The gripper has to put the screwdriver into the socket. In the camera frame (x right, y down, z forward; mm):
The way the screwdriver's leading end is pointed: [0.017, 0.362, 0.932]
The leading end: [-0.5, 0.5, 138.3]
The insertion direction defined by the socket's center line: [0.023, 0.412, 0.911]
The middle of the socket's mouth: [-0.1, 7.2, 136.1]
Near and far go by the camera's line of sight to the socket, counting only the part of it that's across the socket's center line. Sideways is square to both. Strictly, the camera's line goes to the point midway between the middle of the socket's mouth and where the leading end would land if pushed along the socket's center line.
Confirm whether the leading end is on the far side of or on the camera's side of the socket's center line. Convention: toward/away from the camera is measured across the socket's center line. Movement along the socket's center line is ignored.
far side

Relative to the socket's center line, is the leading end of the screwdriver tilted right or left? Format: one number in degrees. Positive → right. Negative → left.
0

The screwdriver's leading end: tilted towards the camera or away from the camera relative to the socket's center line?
away
